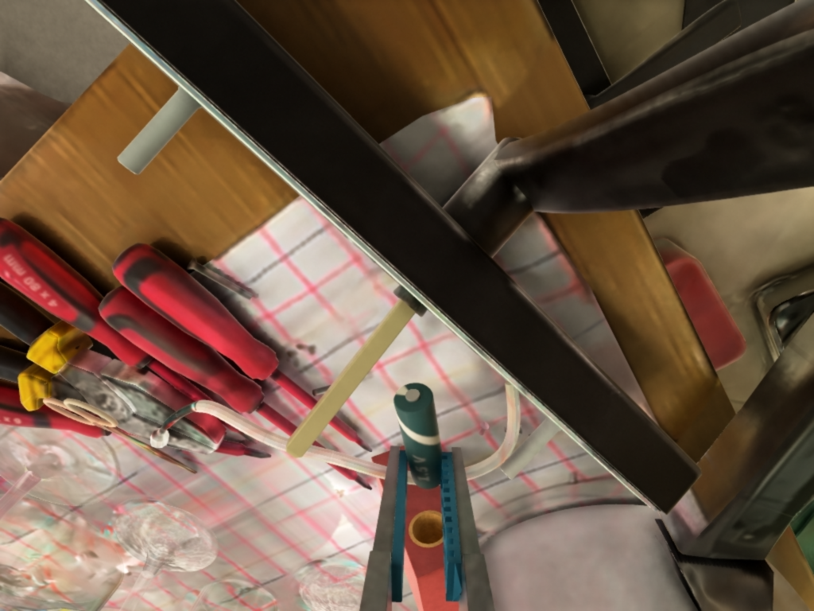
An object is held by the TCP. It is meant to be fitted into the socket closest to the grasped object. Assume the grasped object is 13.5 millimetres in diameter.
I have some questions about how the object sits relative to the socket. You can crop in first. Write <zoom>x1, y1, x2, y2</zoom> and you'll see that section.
<zoom>300, 361, 550, 611</zoom>
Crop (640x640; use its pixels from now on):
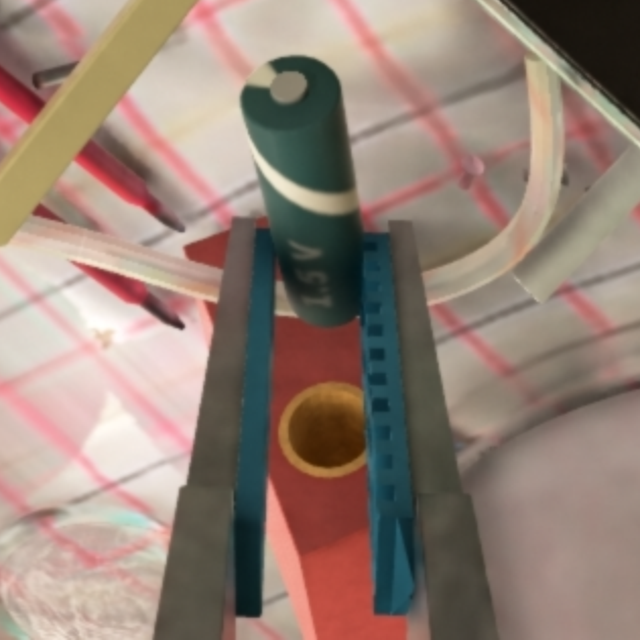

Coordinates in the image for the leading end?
[329, 289]

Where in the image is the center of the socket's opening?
[330, 427]

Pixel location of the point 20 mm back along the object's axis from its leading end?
[314, 211]

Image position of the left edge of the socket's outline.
[287, 436]

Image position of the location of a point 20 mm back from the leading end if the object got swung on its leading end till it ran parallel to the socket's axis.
[313, 192]

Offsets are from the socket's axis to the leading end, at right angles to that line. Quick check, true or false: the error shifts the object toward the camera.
True

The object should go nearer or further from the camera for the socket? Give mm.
Further, 2.9 mm.

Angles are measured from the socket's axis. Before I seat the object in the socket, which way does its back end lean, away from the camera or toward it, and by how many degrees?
Toward the camera, by 10 degrees.

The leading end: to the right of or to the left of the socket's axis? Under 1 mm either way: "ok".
right

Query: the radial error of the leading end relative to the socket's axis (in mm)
4.8
